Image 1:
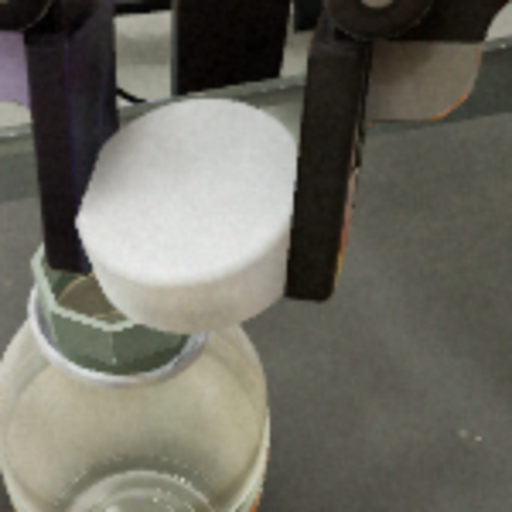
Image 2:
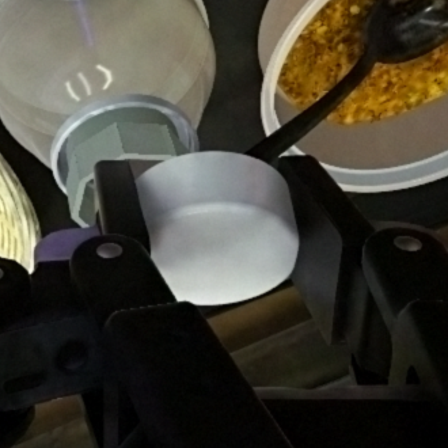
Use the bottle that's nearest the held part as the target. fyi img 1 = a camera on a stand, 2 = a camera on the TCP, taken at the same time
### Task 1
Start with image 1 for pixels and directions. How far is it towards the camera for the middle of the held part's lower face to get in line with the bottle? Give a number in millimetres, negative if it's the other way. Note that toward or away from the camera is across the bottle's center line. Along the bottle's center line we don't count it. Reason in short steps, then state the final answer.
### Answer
Image 1: leading end at (198, 240), bottle at (116, 260)
Image 2: leading end at (205, 205), bottle at (137, 202)
Let g be the gap along the axis, d the offset away from image 1's camera, and s the offset to the right in image 1
s ≈ 13.3 mm
In image 1 it looks 2.0 mm out along the axis: 0.62 g + 0.78 d - 0.06 s = 2.0
In image 2 it looks 4.5 mm out along the axis: 0.72 g - 0.69 d = 4.5
Solving: g = 5.5 mm, d = -0.8 mm
Answer: -0.8
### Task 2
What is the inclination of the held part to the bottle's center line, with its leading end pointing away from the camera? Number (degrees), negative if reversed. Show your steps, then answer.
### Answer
Leading end at (198, 240)
10 mm back along its center line: (189, 202)
If it were straight, that would be at (201, 197)
The difference has a component of 3.4 px closer to the camera
At about 5.11 px/mm, that's 3.4 / 5.11 = 0.7 mm
Its rear end leans asin(0.7 / 10) = 4° that way, so its leading end points farther from the camera
Answer: 4
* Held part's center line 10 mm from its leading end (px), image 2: (210, 245)
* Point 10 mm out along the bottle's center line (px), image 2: (147, 236)
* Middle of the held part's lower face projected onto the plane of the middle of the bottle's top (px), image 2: (198, 187)
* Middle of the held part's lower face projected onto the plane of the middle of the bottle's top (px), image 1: (196, 262)
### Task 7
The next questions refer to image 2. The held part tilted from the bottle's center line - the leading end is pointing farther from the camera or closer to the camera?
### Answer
Closer
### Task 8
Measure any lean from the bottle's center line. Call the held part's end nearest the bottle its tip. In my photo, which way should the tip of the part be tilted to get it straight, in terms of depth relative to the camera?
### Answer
Away from the camera
